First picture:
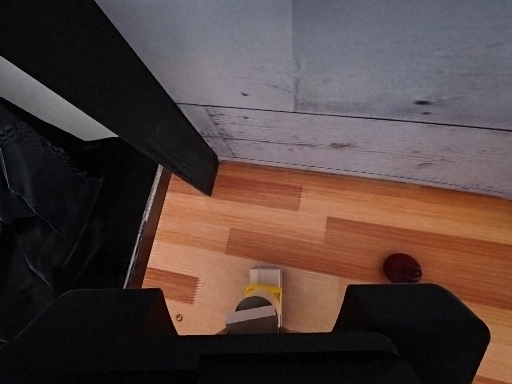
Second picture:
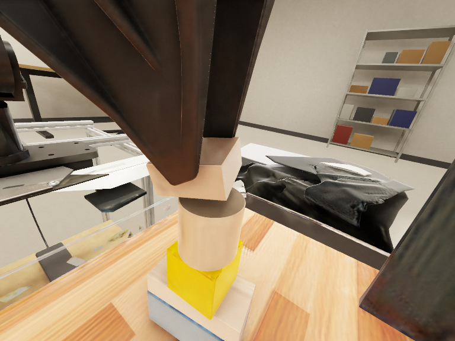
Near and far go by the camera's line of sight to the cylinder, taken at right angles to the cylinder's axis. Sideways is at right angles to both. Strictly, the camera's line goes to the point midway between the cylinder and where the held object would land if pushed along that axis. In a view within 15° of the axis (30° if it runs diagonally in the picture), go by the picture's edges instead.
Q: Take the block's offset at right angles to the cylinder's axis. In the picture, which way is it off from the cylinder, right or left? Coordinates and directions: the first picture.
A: right
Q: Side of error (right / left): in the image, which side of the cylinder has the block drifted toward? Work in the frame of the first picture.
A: Right
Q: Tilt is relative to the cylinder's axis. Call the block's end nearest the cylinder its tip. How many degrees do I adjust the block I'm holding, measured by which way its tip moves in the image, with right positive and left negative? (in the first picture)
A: 13°
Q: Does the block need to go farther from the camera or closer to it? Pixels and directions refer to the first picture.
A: Closer to the camera, by 4 mm.
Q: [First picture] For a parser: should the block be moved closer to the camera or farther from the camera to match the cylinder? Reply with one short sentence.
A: It should be moved closer to the camera.
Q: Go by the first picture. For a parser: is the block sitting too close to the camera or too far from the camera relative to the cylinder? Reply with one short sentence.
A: It is too far from the camera.
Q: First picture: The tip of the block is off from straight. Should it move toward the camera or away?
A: away
